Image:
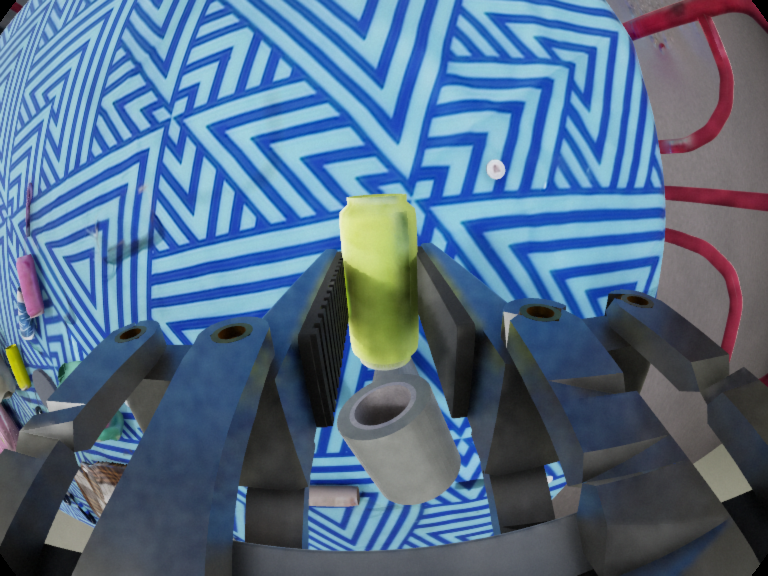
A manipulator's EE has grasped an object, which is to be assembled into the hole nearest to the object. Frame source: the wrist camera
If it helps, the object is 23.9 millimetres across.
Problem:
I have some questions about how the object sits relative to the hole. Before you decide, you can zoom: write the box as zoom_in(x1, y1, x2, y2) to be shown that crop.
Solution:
zoom_in(210, 150, 600, 540)
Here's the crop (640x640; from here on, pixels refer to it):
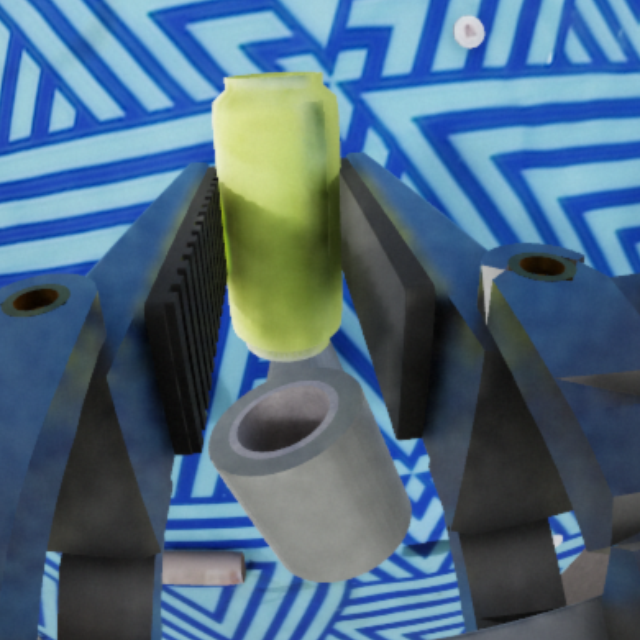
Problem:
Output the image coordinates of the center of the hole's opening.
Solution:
(282, 417)
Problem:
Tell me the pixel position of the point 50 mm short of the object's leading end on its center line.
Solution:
(275, 106)
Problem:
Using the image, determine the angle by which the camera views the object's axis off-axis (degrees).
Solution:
58.4°
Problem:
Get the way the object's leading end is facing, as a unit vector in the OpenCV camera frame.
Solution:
[0.05, 0.94, 0.33]
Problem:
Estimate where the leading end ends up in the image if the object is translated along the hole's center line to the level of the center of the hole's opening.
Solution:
(323, 411)
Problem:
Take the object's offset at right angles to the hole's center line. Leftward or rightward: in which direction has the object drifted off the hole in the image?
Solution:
Rightward
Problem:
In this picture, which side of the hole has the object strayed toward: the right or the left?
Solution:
It has strayed toward the right.
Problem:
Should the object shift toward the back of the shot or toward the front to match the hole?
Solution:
Toward the back
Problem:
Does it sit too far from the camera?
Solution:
No.
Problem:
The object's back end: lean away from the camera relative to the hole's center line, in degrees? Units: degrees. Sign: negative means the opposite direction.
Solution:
-8.8
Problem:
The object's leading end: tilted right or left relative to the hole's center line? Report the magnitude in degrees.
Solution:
left, 18.3°
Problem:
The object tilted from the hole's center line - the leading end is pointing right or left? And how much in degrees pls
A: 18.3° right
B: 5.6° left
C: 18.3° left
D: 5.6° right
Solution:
C
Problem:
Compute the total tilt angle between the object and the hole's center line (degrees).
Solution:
20.2°
